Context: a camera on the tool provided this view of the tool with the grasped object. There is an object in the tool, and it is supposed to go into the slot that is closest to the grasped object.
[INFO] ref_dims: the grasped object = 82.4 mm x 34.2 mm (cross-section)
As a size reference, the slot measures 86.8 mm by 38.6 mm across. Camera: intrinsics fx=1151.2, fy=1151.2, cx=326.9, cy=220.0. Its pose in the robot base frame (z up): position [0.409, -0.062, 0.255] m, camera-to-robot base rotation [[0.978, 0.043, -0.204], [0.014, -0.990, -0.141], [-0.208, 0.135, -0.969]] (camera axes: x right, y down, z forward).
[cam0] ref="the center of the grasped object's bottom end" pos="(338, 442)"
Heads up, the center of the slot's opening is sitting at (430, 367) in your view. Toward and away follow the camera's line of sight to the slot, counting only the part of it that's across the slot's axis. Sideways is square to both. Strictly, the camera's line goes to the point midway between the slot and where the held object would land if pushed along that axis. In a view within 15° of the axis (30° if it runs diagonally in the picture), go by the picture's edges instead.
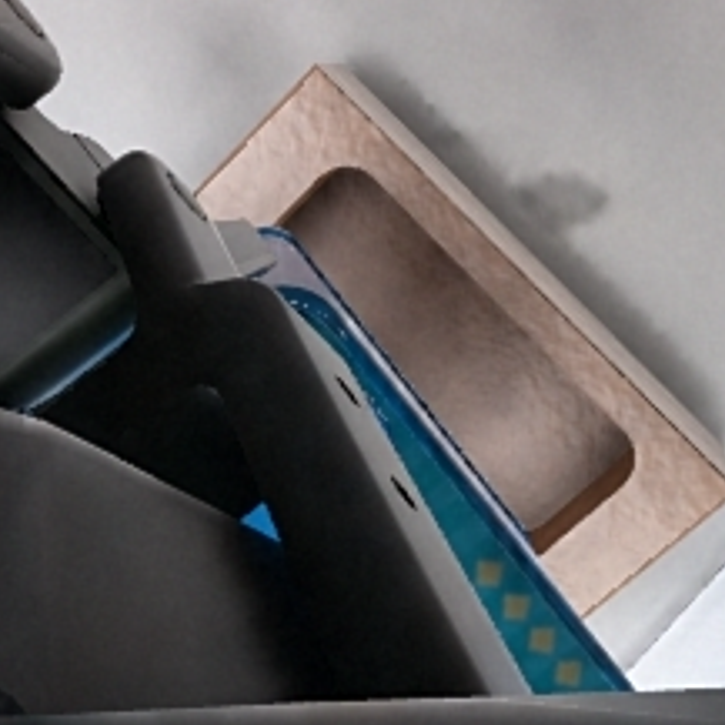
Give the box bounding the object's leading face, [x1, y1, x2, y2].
[148, 226, 521, 651]
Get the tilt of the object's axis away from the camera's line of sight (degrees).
15.0°
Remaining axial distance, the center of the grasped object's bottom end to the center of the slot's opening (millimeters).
26.8 mm
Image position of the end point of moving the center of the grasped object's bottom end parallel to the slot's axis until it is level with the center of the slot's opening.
(364, 400)
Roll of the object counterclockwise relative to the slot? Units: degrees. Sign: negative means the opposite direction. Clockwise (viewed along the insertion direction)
-7.4
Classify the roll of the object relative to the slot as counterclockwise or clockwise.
clockwise
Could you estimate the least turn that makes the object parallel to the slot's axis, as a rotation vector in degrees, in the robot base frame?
[5, -16, 0]
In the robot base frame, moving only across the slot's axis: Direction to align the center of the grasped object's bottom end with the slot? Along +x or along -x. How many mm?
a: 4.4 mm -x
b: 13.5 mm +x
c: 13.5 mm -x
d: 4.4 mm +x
b
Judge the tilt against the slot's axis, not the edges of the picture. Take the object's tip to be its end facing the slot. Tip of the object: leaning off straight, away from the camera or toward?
Away
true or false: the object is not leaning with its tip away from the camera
false
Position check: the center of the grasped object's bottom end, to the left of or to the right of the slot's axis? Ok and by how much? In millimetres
left, 8.5 mm
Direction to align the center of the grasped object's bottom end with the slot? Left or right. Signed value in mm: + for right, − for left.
8.5
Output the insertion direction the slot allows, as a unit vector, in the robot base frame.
[0.00, 0.00, -1.00]
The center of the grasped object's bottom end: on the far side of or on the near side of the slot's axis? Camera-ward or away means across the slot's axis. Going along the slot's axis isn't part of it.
far side
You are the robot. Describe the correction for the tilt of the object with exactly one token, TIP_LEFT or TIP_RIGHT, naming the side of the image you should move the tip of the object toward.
TIP_RIGHT
